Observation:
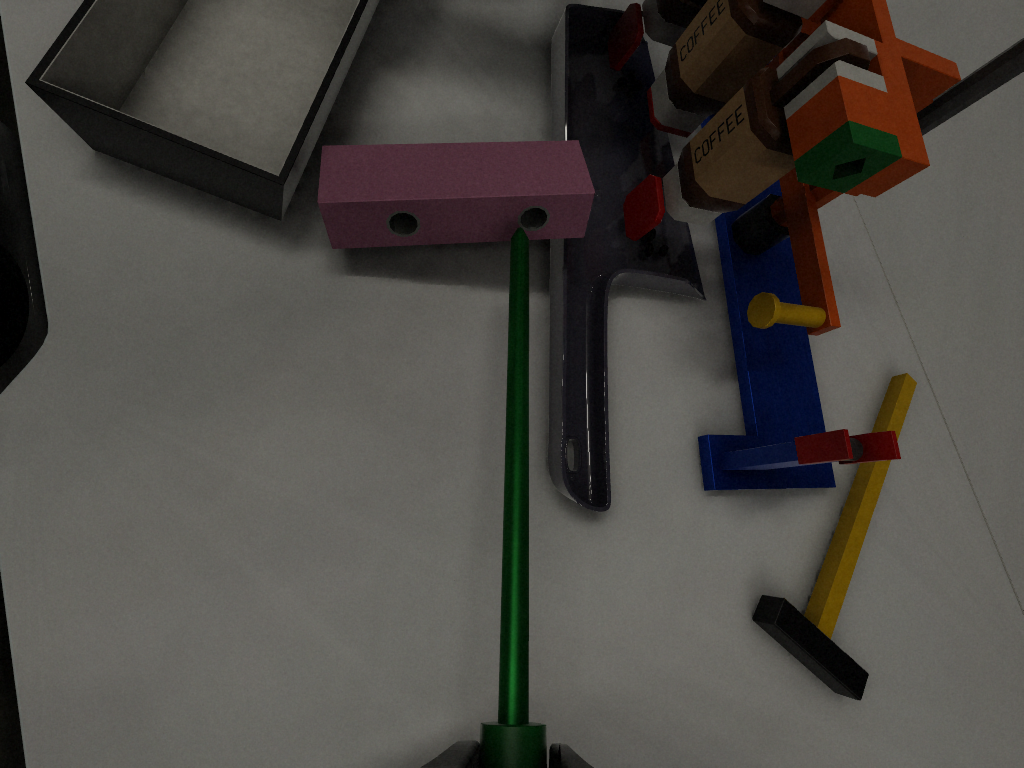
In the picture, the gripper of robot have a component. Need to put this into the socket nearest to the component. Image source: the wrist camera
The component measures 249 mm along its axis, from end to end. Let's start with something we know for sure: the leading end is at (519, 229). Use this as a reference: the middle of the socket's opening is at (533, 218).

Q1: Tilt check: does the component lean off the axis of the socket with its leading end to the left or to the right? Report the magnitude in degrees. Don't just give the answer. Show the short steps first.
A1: Leading end at (519, 229)
50 mm back along its center line: (518, 308)
If it were straight, that would be at (535, 307)
The difference has a component of 16.6 px to the left
At about 2.24 px/mm, that's 16.6 / 2.24 = 7.4 mm
Its tail end leans asin(7.4 / 50) = 9° that way, so its leading end points to the right
Final answer: Right, 9 degrees
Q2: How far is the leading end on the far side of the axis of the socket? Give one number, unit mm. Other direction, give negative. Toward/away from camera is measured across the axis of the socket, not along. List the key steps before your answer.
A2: Leading end at (519, 229), socket at (533, 218)
Gap along the axis ≈ 6.7 mm
Pushed straight in, it lands at (518, 220)
Its miss has a component of 2.5 px nearer to the camera
Scale that way ≈ 1.53 px/mm
Offset = 2.5 / 1.53 = 1.6 mm
Final answer: -1.6
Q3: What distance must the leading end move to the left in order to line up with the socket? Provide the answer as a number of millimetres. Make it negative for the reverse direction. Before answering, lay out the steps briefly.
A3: Leading end at (519, 229), socket at (533, 218)
Gap along the axis ≈ 6.7 mm
Pushed straight in, it lands at (518, 220)
Its miss has a component of 15.6 px to the left
Scale that way ≈ 1.99 px/mm
Offset = 15.6 / 1.99 = 7.8 mm
Final answer: -7.8
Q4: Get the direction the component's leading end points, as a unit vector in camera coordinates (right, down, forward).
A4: [0.02, -0.86, 0.50]
